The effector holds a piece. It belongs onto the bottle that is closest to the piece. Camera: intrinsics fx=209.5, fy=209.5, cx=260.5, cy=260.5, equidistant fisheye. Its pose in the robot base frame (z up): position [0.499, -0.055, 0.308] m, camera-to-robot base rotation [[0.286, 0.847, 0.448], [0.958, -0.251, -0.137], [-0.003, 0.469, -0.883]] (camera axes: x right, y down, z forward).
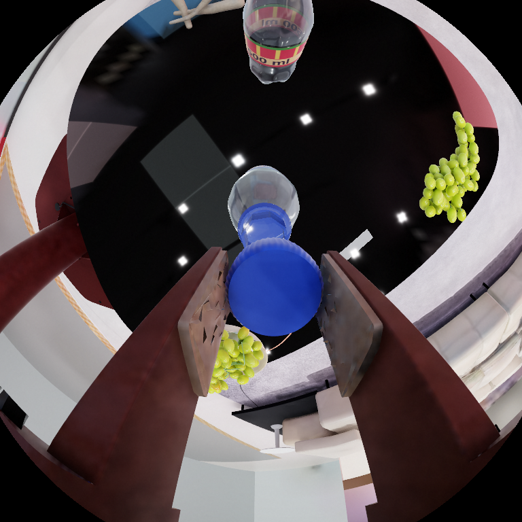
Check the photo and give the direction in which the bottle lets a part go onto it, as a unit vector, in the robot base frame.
[0.00, 0.00, -1.00]

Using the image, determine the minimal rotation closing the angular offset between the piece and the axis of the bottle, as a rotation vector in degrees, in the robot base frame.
[4, 15, 0]

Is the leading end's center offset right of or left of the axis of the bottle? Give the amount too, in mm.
Right, 2.3 mm

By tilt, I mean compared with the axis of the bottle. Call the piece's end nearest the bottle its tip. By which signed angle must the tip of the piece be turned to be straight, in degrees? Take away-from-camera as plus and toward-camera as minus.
-15°

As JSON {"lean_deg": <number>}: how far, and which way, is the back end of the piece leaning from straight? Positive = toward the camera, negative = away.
{"lean_deg": 15}

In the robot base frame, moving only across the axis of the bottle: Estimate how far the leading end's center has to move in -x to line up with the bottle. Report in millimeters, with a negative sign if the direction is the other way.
0.7

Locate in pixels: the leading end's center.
[272, 279]

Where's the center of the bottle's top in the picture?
[264, 240]

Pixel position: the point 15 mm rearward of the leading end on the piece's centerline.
[275, 295]

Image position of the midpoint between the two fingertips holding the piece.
[273, 282]

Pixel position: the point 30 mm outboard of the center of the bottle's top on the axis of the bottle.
[266, 269]

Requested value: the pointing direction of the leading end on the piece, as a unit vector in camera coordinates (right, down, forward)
[0.01, -0.22, 0.98]

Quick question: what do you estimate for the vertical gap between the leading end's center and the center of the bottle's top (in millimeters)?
37.2 mm

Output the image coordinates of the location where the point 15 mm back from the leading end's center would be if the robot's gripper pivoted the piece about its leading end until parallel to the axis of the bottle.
[274, 306]

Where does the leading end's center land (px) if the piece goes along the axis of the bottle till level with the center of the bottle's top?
[269, 240]

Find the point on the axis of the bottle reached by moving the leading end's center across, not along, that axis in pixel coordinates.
[266, 279]

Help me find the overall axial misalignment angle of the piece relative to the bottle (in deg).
15 deg
